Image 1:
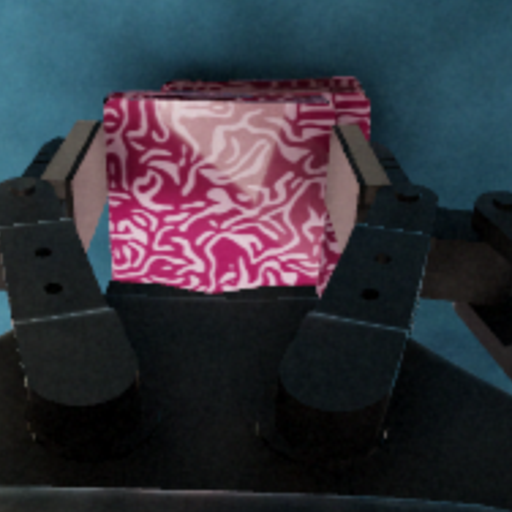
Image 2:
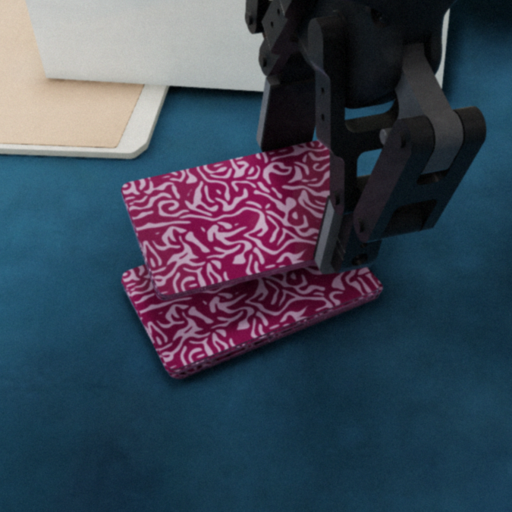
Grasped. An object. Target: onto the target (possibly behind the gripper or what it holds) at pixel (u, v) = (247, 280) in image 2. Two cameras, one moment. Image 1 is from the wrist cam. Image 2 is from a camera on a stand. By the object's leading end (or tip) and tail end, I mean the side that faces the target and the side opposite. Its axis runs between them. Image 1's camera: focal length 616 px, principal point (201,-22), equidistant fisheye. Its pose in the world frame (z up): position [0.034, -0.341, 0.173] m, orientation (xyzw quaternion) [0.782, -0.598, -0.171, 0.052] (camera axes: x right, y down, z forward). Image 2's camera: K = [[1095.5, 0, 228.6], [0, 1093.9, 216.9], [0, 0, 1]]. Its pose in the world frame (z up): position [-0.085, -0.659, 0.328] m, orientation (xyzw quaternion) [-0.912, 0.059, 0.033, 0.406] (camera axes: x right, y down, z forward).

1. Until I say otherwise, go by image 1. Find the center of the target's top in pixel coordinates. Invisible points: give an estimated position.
(269,219)
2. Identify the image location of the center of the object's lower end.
(213,236)
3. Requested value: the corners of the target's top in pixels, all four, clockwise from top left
(161,90), (372,92), (356,317), (189,308)
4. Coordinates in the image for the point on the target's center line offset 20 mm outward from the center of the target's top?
(261,263)
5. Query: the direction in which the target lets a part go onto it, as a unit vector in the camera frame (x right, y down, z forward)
[0.21, -0.29, 0.94]
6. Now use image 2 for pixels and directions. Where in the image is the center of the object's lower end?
(248,218)
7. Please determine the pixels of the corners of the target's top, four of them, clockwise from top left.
(118,273), (316,200), (384,288), (168,373)
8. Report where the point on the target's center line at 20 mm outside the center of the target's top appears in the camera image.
(242,243)
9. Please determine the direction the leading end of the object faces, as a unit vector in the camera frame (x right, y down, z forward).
[-0.03, 0.64, 0.76]
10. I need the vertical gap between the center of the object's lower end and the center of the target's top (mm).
18.6 mm
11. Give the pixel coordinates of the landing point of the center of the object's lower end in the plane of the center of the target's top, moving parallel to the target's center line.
(252,253)
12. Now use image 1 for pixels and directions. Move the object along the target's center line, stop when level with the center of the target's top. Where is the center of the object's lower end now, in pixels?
(225,197)
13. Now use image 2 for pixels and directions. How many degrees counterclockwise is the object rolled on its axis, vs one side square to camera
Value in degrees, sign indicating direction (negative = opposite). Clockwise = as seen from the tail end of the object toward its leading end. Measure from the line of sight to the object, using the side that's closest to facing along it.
21.6
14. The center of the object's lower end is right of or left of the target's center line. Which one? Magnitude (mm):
Right, 3.4 mm
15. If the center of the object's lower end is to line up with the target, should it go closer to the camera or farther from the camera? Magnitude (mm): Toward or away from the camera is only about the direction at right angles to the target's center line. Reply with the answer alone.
Closer, 14.9 mm
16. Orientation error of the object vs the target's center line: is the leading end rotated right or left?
Left
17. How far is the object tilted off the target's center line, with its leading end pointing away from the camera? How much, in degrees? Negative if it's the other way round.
8.3
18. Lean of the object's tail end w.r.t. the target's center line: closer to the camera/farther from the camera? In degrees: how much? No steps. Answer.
Closer, 8.3 degrees
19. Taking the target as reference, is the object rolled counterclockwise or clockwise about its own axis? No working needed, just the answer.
Clockwise
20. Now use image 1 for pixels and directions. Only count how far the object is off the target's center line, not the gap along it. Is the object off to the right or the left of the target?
It's off to the left.
